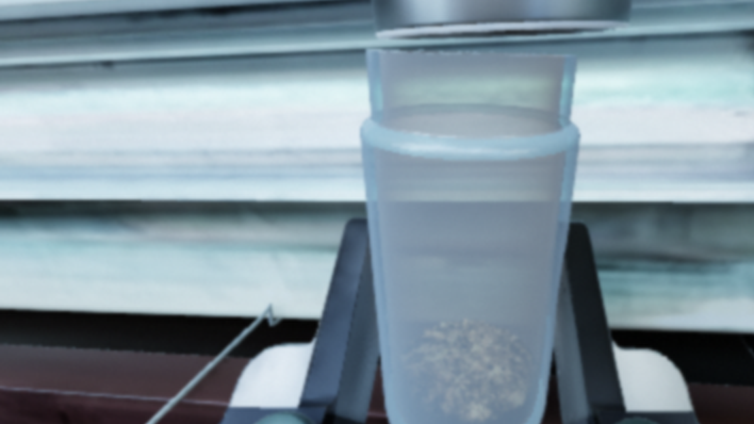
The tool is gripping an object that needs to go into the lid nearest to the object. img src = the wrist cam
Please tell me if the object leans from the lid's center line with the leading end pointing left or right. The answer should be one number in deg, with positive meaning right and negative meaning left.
3
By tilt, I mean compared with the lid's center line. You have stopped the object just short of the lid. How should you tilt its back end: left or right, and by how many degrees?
Right, 3°
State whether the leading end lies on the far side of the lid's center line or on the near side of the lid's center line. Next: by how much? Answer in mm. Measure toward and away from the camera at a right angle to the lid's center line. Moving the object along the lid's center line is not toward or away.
Hard to tell from this view: somewhere between 10.0 mm to the near side and 18.0 mm to the far side. I'd look again from closer, or from another side.
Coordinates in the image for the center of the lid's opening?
(499, 33)
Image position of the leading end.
(472, 52)
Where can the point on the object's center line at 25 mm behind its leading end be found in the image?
(470, 178)
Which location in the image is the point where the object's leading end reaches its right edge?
(575, 54)
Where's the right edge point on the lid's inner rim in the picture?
(611, 29)
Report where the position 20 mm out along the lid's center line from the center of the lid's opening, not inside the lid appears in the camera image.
(501, 140)
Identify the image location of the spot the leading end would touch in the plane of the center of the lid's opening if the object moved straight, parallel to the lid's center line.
(471, 35)
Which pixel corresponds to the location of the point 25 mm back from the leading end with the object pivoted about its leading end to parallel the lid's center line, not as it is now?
(477, 178)
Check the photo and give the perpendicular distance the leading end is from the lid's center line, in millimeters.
5.2
